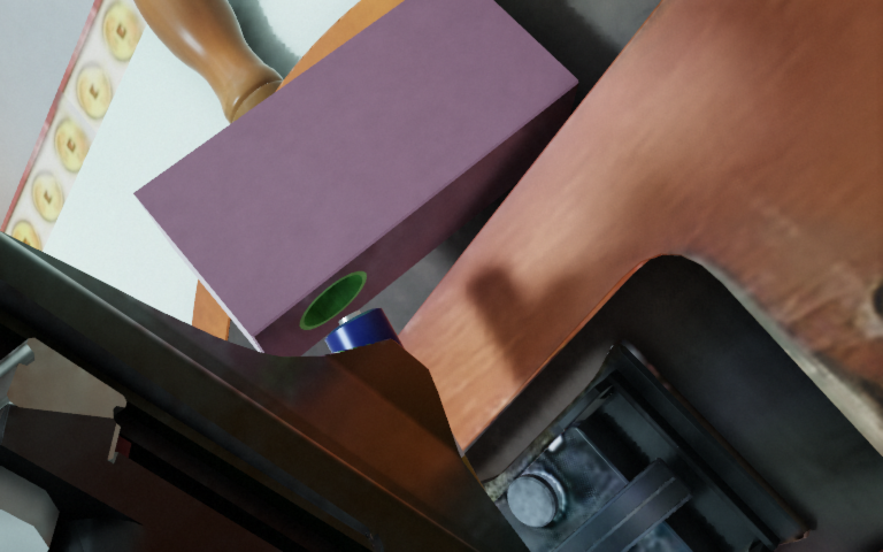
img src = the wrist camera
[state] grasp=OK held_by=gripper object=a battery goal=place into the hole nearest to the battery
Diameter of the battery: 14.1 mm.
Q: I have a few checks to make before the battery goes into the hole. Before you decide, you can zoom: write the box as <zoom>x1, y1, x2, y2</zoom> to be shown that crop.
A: <zoom>260, 210, 430, 380</zoom>
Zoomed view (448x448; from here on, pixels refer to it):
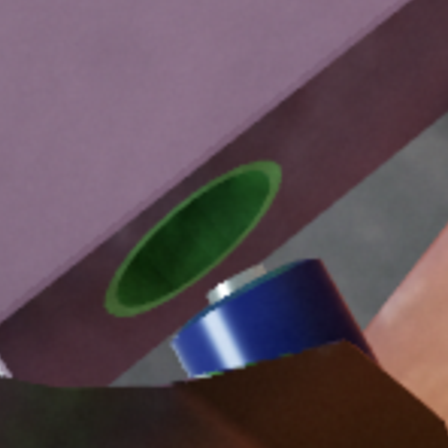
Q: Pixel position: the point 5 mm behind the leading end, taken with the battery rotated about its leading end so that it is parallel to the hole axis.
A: [272, 324]
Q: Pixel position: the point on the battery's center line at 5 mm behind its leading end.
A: [263, 333]
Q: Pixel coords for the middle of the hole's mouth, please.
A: [194, 239]
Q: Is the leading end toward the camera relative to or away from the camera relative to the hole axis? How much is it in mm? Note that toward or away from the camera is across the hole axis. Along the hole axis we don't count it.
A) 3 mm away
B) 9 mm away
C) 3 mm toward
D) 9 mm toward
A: D
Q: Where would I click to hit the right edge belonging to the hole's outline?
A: [268, 175]
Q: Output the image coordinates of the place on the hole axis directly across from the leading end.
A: [251, 305]
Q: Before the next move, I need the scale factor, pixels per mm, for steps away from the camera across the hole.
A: 3.6
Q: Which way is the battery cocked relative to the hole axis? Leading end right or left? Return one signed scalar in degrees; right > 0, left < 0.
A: +12
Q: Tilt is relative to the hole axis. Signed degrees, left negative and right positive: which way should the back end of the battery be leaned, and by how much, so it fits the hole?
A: +12°
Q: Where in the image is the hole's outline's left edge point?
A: [119, 304]
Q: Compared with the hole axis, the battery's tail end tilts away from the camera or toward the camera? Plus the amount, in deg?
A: away, 11°
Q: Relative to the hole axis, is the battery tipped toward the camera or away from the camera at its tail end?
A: away
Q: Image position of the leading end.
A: [234, 280]
